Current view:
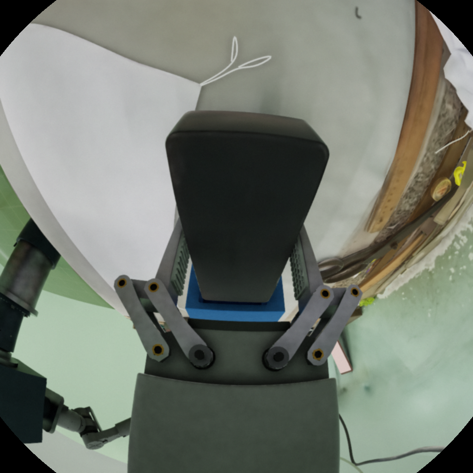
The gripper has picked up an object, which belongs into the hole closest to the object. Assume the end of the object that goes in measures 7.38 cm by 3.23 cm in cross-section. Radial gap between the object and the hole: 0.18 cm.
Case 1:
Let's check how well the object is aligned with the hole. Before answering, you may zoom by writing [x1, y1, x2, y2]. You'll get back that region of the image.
[70, 110, 330, 370]
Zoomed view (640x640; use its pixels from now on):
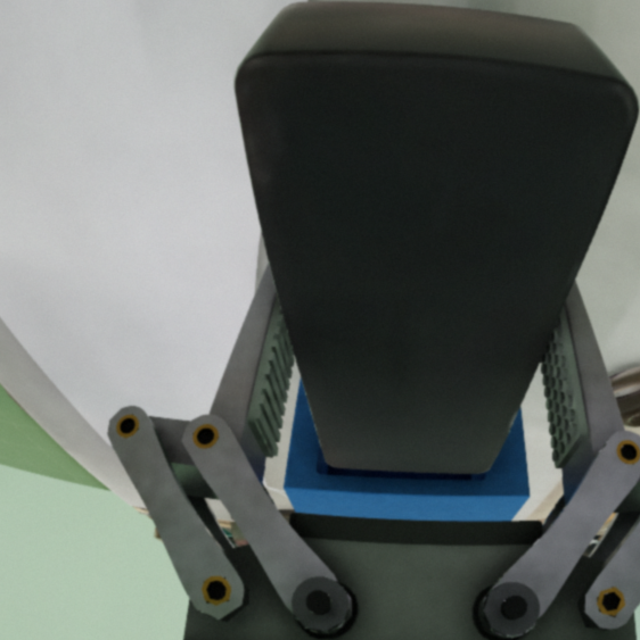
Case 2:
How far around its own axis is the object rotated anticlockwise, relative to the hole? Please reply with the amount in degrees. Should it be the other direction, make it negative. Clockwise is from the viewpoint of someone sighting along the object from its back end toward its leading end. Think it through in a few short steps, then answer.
Across its leading end, its midline runs from (336, 437) to (481, 443)
Matched to the hole, that would run from (336, 438) to (481, 443)
So it's rolled about 1° clockwise
Answer: -1
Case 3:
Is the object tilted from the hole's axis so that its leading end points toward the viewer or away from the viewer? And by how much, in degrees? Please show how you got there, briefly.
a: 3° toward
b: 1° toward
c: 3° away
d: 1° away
If it were straight, the object would be seen about 25° from end-on
It's seen about 24° from end-on
Its back end leans 25 - 24 = 1° toward the viewer, so its leading end points away from the viewer
Answer: d
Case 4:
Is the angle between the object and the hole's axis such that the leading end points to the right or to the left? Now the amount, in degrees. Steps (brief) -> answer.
Leading end at (408, 441)
50 mm back along its center line: (413, 388)
If it were straight, that would be at (414, 385)
The difference has a component of 1.0 px to the left
At about 2.65 px/mm, that's 1.0 / 2.65 = 0.4 mm
Its back end leans asin(0.4 / 50) = 0° that way
Answer: 0°
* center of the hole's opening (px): (402, 443)
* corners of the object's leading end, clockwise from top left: (339, 407), (479, 413), (482, 475), (332, 468)
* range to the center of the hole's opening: 23.8 cm
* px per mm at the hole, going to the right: 2.1
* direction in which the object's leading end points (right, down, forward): [-0.04, 0.62, 0.78]
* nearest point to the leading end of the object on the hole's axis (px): (402, 440)
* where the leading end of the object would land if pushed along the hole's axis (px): (408, 443)
